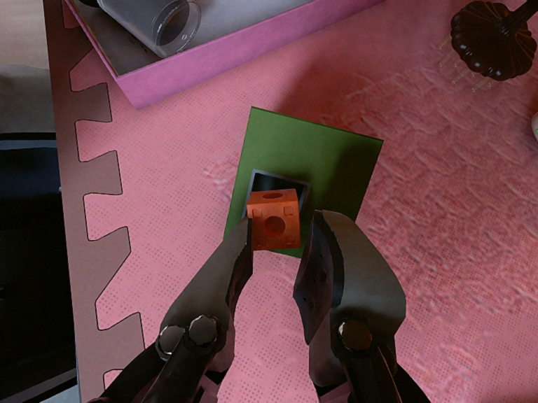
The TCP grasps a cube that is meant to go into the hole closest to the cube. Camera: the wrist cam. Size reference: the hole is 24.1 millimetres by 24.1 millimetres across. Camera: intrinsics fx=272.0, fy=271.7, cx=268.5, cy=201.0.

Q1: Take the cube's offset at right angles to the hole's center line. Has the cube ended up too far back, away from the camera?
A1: Yes
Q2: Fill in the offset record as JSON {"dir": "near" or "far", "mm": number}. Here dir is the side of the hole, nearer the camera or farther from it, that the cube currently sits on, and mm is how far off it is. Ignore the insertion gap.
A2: {"dir": "far", "mm": 3.1}
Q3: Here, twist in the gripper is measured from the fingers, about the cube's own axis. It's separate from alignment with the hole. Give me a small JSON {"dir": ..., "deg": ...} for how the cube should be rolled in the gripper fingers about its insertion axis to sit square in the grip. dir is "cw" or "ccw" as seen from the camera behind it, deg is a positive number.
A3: {"dir": "cw", "deg": 8}
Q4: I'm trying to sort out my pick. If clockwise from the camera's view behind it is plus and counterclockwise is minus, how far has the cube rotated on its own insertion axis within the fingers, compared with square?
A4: -8°
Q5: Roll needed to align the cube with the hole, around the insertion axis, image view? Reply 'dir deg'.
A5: cw 19
